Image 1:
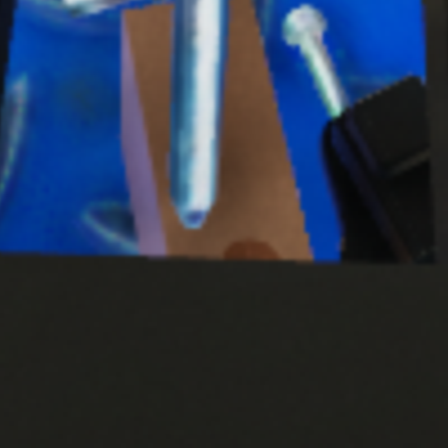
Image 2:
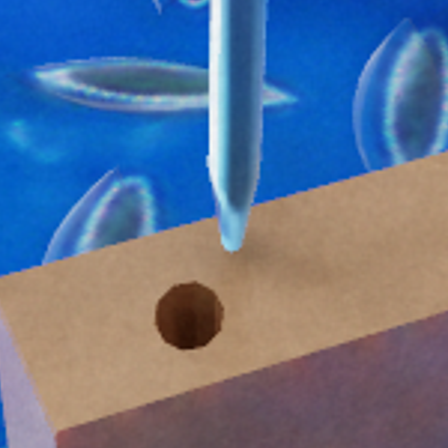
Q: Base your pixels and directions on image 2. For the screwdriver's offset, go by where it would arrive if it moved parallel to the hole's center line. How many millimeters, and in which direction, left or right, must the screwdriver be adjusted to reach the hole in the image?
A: 3.6 mm, left

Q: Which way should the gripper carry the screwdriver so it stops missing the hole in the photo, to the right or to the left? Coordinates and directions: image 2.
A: It should carry it to the left.

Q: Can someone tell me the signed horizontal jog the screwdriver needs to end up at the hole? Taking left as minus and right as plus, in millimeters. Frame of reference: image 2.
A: -3.6 mm

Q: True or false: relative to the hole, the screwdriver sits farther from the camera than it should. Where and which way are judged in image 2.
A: True

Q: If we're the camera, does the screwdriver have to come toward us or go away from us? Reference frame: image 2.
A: toward us
